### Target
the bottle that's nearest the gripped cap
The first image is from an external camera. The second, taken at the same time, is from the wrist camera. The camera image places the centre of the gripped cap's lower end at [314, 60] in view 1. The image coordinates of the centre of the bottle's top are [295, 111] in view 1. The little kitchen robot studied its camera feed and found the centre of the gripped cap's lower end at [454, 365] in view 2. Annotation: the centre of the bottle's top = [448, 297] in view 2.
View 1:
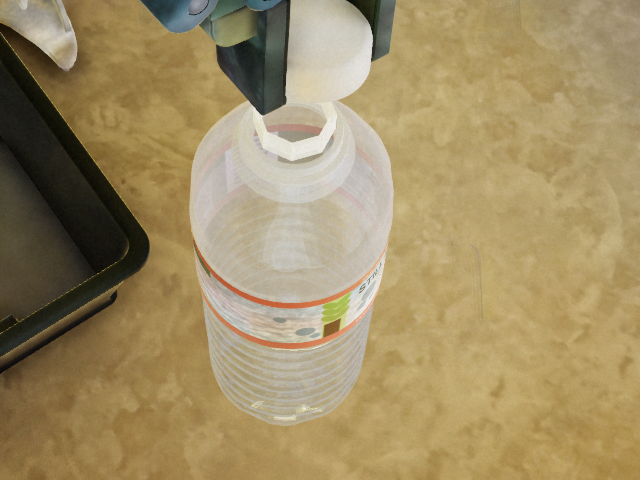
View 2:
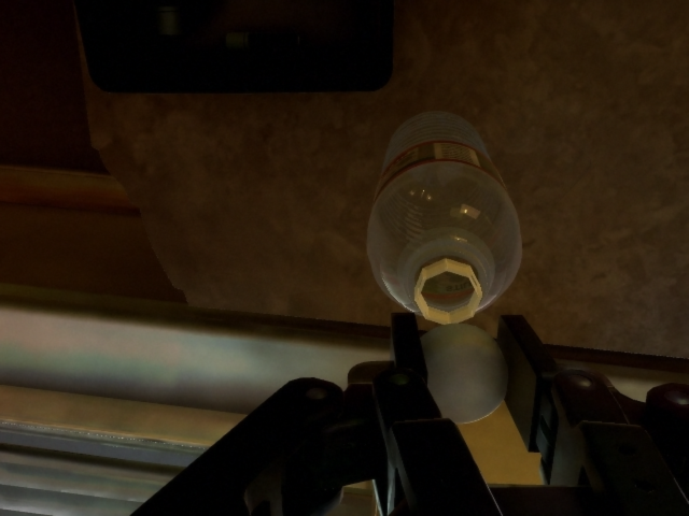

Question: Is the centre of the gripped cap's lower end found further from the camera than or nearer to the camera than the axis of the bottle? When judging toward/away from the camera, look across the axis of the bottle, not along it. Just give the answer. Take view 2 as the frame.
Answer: Further
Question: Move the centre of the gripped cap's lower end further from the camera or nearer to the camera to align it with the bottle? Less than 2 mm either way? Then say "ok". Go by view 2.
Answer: Nearer
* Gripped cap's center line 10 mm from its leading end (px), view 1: [316, 32]
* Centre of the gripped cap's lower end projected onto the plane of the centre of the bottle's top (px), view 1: [310, 125]
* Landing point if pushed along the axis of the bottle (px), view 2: [449, 313]
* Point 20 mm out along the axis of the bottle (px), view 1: [296, 70]
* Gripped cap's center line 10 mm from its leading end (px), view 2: [460, 383]
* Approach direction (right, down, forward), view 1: [-0.04, 0.44, 0.89]
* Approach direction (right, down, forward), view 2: [0.12, -0.41, 0.90]
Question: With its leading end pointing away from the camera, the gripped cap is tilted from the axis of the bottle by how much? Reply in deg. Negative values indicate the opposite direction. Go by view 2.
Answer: 4.9
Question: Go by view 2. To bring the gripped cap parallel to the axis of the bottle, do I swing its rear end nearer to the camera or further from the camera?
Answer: Further
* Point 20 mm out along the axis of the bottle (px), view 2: [451, 327]
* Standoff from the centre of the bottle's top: 31.1 mm
